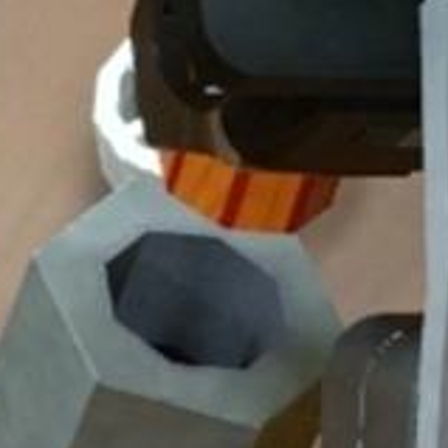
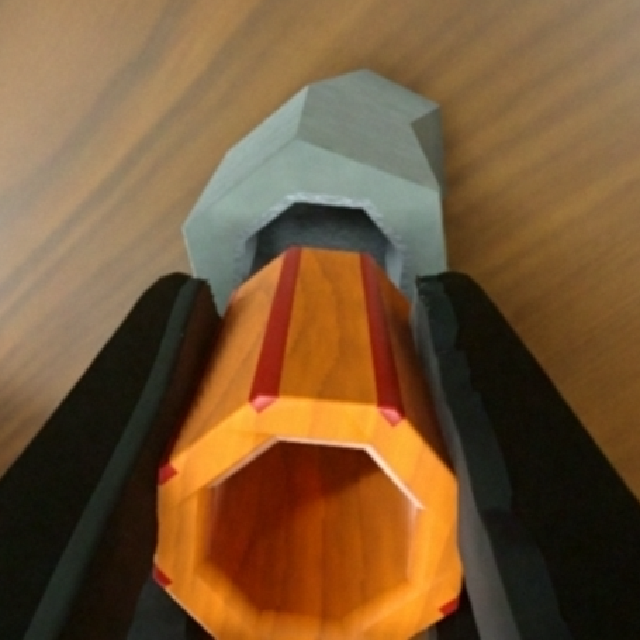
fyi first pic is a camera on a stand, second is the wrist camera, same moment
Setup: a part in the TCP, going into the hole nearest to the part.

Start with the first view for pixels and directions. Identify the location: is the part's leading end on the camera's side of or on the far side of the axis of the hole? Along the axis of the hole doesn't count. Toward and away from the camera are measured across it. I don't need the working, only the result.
Far side
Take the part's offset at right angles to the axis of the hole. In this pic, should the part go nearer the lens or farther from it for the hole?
Nearer
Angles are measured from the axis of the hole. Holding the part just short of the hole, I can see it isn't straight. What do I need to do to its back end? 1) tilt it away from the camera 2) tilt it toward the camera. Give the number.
2
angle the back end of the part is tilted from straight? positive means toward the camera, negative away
-6°
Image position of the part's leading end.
[241, 178]
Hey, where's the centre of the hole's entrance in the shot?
[196, 299]
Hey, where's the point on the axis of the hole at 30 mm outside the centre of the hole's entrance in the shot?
[265, 132]
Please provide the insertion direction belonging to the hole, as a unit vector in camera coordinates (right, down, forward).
[-0.24, 0.67, 0.71]
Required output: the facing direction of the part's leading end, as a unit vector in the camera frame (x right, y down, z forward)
[-0.22, 0.75, 0.63]
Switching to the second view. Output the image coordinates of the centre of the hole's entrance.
[321, 278]
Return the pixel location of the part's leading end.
[321, 336]
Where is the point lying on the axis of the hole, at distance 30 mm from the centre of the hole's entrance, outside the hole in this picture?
[314, 402]
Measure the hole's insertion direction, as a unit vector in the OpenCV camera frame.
[0.02, -0.36, 0.93]
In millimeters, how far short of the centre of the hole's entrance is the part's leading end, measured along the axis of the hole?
20 mm
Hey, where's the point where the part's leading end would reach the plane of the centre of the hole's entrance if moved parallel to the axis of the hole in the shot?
[324, 266]
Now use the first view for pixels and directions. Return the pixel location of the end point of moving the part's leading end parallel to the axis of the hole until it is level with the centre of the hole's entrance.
[196, 288]
